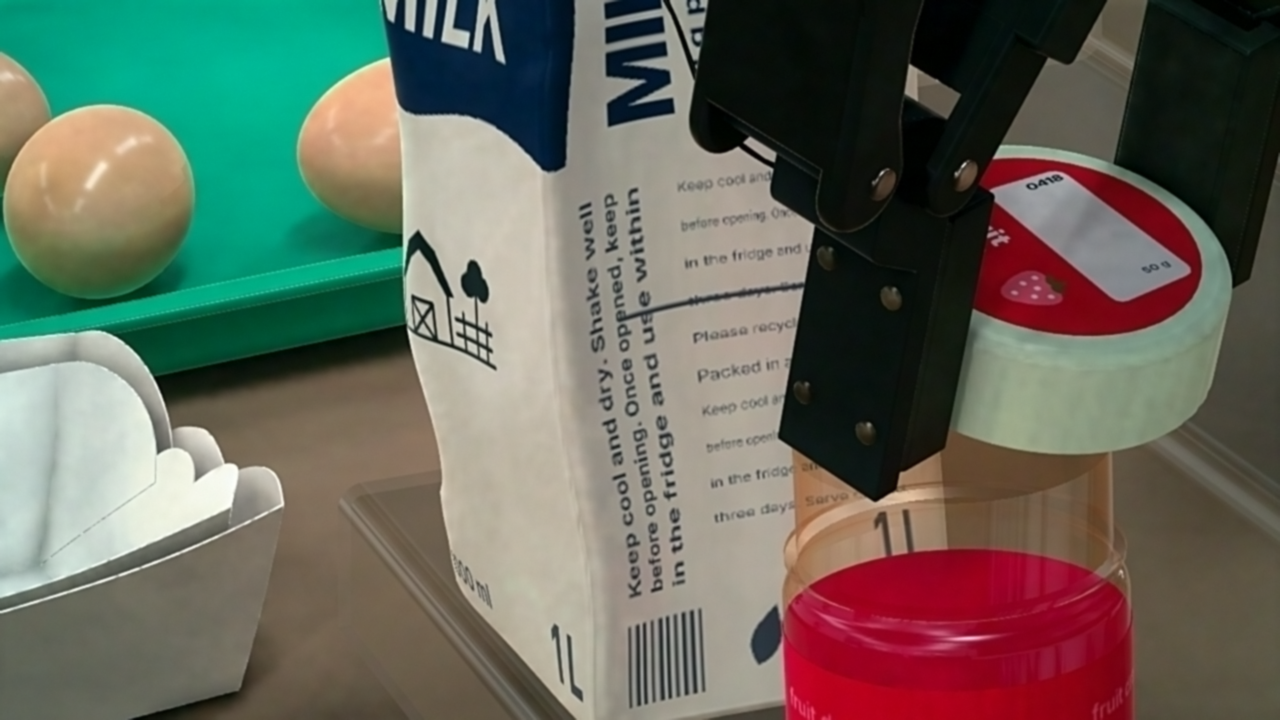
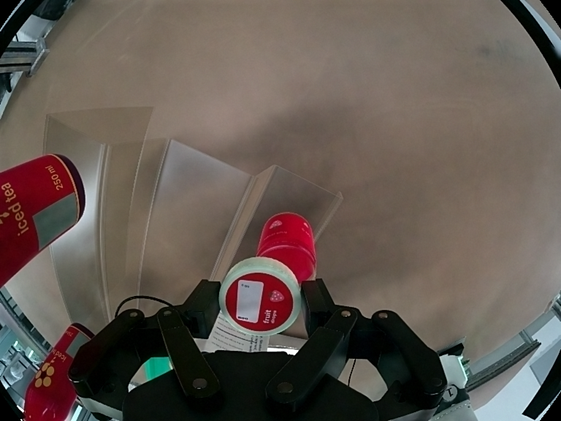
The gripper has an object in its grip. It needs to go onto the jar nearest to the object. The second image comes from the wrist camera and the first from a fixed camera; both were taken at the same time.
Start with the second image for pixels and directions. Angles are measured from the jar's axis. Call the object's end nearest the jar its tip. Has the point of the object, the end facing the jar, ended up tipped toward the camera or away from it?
Away from it

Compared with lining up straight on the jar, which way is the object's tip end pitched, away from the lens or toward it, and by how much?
Away from the lens, 19°

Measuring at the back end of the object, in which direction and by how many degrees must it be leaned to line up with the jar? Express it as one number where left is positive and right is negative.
+2°

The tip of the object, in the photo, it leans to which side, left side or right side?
left

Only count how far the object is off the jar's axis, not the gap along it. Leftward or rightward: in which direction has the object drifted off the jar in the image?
Leftward

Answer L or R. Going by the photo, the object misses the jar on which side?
L
